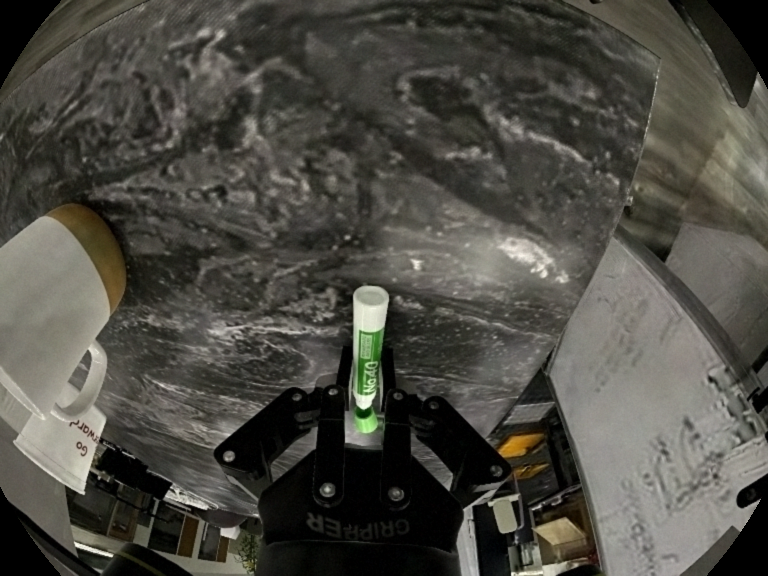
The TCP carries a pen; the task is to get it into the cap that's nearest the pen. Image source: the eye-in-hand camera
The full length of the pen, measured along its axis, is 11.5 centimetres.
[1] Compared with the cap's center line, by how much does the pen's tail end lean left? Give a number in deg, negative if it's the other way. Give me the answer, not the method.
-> -8
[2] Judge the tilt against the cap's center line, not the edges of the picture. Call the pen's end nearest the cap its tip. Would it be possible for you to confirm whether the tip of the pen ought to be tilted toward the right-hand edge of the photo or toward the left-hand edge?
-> It ought to be tilted toward the right-hand edge.
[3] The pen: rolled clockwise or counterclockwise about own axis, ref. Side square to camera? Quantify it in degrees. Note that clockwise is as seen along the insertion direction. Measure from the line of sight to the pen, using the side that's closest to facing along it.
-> Can't tell exactly from this view: probably between 19 degrees clockwise and 12 degrees counterclockwise. A closer look or another angle would help.
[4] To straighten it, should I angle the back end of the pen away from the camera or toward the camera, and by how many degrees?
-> Away from the camera, 2 degrees
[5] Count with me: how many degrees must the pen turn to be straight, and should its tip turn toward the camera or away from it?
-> 2 degrees, toward the camera.
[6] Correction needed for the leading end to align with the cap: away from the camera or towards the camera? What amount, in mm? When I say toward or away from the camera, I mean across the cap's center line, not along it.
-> 0.5 mm towards
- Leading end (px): (363, 410)
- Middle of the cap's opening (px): (363, 411)
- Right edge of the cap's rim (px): (371, 409)
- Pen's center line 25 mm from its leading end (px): (364, 393)
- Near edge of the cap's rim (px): (365, 417)
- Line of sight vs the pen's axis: 29 degrees
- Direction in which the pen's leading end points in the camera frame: [-0.09, 0.80, 0.60]
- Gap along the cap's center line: 0.5 mm
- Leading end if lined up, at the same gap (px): (363, 410)
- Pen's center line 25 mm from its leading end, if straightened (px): (359, 393)
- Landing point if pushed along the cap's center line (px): (363, 410)
